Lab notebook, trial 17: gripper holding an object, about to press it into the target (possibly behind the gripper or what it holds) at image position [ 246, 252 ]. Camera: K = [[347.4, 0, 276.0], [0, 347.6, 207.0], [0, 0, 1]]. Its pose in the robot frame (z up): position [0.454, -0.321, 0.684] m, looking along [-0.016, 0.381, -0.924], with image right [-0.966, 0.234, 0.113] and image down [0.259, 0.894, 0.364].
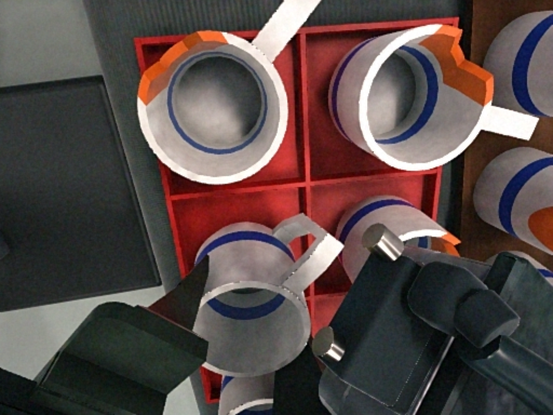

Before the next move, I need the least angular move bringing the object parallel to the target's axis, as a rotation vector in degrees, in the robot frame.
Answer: [4, -2, 0]

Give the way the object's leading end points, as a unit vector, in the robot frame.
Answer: [-0.03, -0.07, -1.00]

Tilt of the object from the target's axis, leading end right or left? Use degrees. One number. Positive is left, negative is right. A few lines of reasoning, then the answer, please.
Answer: Leading end at (245, 258)
50 mm back along its center line: (247, 319)
If it were straight, that would be at (248, 313)
The difference has a component of 1.8 px left
At about 2.21 px/mm, that's 1.8 / 2.21 = 0.8 mm
Its tail end leans asin(0.8 / 50) = 1° that way, so its leading end points right
=> -1

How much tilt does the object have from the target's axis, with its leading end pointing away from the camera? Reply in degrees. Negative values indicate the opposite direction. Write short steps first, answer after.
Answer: Leading end at (245, 258)
50 mm back along its center line: (247, 319)
If it were straight, that would be at (248, 313)
The difference has a component of 6.7 px farther from the camera
At about 1.79 px/mm, that's 6.7 / 1.79 = 3.7 mm
Its tail end leans asin(3.7 / 50) = 4° that way, so its leading end points closer to the camera
=> -4

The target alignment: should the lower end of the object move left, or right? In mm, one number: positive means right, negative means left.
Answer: 0.8
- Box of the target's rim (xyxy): [170, 186, 310, 311]
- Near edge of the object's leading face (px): (242, 221)
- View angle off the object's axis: 34°
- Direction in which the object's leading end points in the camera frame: [-0.10, -0.43, 0.90]
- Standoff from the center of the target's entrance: 5.4 mm
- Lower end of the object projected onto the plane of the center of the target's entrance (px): (245, 253)
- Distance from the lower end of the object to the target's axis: 1.1 mm
